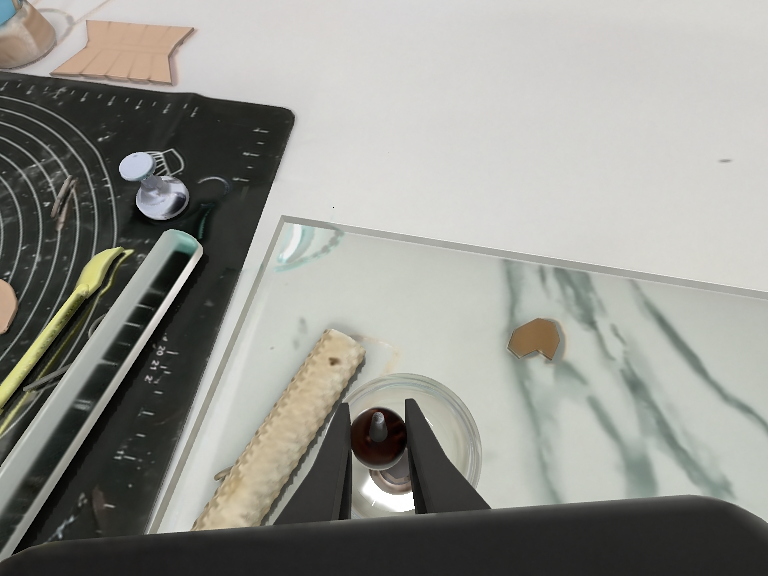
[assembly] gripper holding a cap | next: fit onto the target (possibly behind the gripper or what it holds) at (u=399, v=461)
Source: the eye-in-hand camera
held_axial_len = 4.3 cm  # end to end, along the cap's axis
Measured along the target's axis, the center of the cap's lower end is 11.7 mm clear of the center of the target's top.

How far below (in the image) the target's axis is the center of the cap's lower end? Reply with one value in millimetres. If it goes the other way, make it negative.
-6.5

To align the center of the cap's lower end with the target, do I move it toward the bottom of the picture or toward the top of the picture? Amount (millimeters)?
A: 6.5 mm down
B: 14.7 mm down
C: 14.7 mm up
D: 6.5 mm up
A

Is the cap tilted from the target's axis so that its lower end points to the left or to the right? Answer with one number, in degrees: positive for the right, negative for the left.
-1

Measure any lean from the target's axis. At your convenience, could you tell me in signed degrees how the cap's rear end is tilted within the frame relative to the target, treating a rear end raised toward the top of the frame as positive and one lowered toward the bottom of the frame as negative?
+5°

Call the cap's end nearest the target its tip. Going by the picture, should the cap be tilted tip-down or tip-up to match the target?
tip-up
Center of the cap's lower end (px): [378, 441]
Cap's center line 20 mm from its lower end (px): [378, 432]
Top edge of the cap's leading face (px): [378, 414]
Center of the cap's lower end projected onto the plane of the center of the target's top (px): [379, 444]
